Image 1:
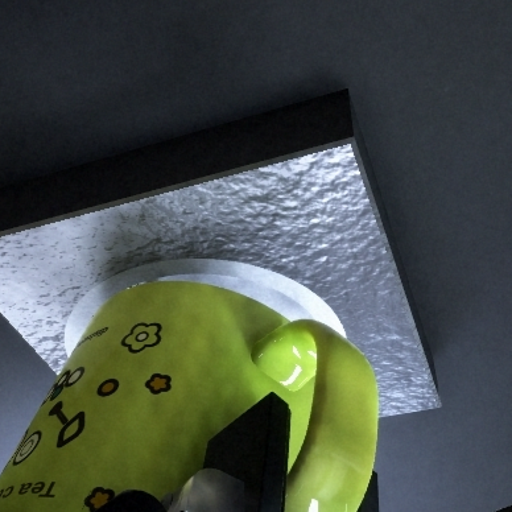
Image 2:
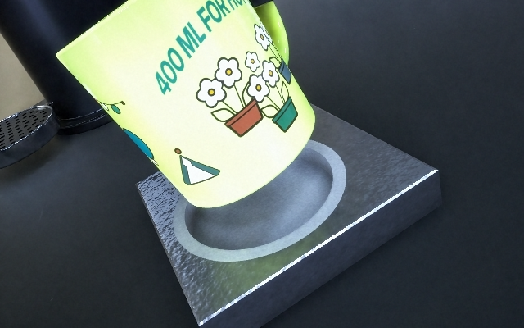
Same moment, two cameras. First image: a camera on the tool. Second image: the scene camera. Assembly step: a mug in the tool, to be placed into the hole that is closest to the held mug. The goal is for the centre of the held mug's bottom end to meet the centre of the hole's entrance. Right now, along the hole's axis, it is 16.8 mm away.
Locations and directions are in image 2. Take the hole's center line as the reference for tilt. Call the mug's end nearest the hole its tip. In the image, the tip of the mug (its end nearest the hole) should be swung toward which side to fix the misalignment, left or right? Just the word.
left

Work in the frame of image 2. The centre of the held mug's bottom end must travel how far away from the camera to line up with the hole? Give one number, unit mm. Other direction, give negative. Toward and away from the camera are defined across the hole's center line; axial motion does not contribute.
-12.3

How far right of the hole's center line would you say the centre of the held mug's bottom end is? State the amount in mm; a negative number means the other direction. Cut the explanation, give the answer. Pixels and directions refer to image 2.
4.1

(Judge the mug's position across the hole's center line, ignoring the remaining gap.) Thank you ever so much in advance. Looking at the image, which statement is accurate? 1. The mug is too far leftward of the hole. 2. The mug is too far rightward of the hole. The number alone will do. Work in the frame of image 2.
2

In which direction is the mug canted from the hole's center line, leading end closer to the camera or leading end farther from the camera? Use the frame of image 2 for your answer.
closer

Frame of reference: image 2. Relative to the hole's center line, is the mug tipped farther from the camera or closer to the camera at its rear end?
farther
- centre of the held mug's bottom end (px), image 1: (209, 374)
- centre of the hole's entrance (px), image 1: (205, 355)
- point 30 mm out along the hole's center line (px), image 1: (200, 430)
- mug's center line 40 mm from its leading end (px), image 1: (169, 480)
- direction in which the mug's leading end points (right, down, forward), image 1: [0.26, -0.64, 0.72]
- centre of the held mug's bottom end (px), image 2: (248, 152)
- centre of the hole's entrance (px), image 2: (256, 190)
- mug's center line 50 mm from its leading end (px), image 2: (194, 78)
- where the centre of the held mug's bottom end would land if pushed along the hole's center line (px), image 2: (258, 176)
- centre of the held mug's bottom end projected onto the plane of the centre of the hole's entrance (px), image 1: (212, 332)
